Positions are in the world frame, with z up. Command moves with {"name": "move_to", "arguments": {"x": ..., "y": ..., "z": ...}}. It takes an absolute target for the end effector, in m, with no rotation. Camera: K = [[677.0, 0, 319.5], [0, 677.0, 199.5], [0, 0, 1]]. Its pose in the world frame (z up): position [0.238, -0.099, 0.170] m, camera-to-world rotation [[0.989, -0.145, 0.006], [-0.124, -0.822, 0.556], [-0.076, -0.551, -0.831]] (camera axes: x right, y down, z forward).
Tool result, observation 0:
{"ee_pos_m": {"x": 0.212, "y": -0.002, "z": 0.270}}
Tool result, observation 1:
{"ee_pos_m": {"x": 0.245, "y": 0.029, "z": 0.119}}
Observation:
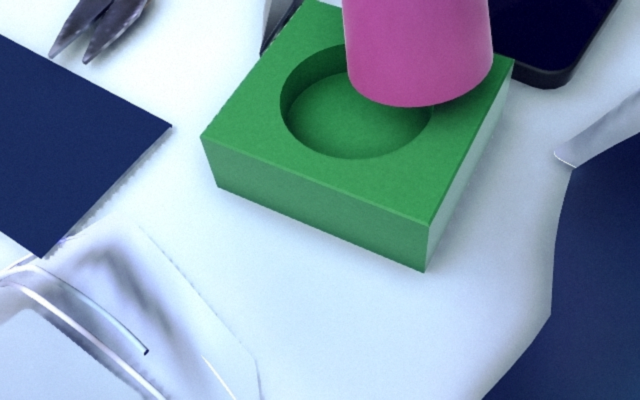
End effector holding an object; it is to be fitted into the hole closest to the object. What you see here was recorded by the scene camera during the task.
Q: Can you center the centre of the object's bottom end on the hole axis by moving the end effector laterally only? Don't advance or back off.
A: {"name": "move_to", "arguments": {"x": 0.227, "y": 0.027, "z": 0.119}}

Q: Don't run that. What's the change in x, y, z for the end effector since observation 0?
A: {"x": 0.033, "y": 0.031, "z": -0.151}

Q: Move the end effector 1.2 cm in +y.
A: {"name": "move_to", "arguments": {"x": 0.245, "y": 0.041, "z": 0.119}}
